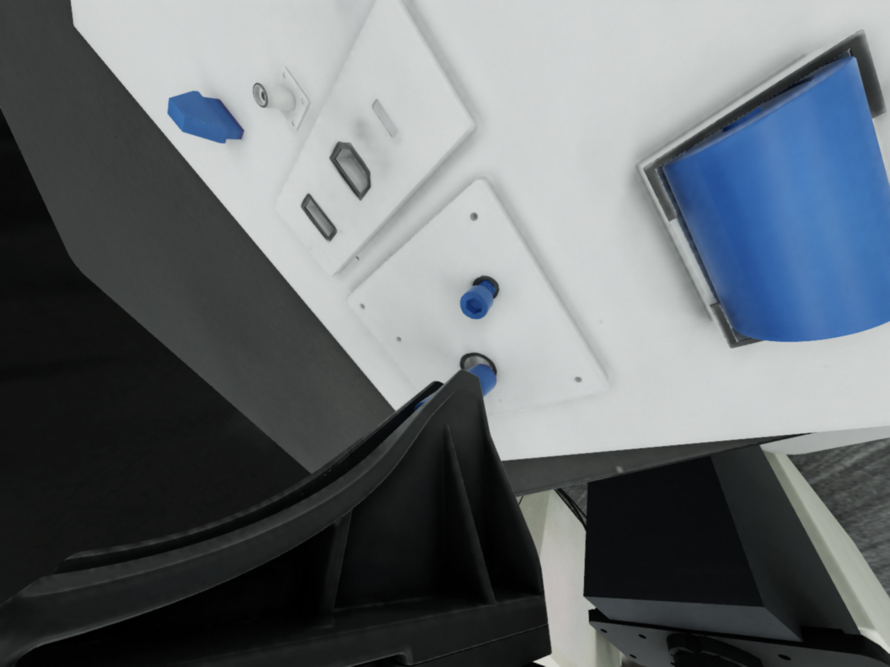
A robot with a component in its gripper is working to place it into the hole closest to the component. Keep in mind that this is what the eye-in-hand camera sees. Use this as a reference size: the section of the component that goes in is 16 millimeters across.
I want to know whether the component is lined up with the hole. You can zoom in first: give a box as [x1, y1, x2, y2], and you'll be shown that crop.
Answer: [440, 330, 540, 430]
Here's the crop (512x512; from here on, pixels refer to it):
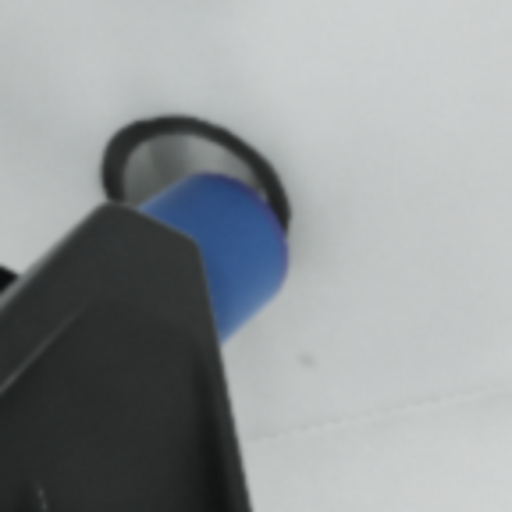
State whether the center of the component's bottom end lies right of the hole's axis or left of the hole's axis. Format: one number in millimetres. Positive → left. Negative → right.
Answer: -4.8
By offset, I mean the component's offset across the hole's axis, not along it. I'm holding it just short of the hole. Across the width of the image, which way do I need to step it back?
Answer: To the left.
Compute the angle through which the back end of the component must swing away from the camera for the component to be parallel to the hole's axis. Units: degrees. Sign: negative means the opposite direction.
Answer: +10
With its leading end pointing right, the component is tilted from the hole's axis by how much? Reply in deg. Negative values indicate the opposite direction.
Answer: +15
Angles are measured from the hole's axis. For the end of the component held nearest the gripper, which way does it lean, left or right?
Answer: left
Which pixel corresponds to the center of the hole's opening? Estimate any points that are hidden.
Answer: (194, 198)
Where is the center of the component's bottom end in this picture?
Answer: (222, 242)
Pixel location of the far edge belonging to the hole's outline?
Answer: (168, 247)
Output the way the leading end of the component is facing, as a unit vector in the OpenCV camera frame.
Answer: [0.57, -0.23, 0.79]
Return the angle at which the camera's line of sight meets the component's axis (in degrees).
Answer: 36 degrees
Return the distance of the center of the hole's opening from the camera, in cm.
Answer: 16.2 cm
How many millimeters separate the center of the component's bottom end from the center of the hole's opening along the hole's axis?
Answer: 5.2 mm
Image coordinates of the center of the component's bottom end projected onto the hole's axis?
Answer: (178, 227)
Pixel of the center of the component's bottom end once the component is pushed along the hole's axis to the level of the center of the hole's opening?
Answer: (237, 212)
